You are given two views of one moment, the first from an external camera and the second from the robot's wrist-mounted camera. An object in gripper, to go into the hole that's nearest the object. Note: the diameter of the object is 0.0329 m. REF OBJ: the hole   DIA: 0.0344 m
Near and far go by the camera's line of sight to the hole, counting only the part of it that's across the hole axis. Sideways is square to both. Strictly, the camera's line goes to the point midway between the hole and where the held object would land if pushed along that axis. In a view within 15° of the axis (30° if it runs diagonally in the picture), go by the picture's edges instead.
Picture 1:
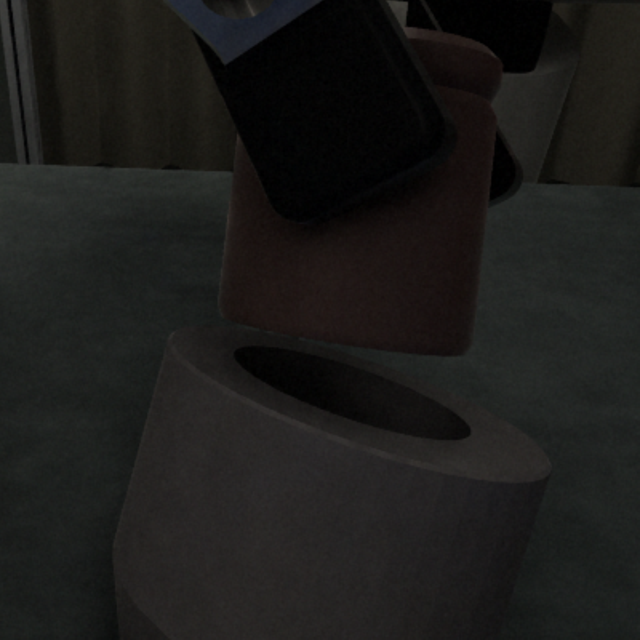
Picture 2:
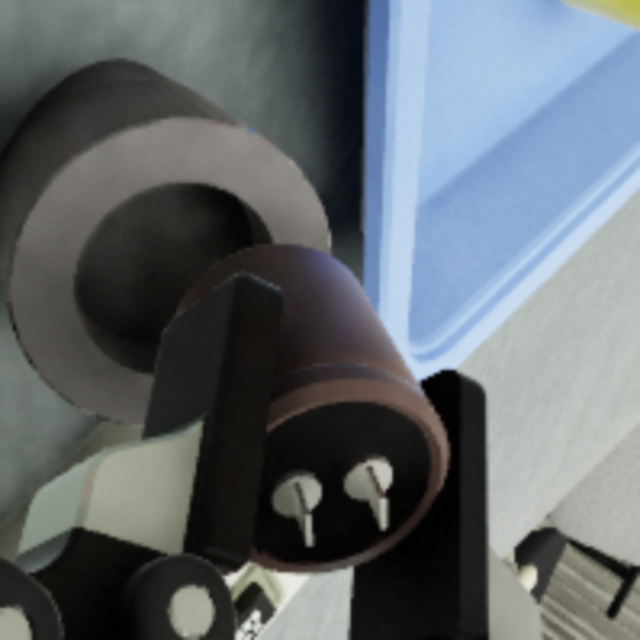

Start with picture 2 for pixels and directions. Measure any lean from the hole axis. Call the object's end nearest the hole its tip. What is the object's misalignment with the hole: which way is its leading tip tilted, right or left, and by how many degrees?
Right, 7 degrees
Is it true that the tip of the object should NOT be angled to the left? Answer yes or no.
no
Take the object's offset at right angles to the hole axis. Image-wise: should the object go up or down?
Up
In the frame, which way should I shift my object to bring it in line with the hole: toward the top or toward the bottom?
top
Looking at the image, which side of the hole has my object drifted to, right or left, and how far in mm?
Right, 12 mm
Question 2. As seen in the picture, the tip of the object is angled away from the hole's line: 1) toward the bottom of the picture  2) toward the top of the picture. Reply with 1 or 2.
2
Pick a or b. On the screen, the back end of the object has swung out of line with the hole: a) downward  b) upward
a
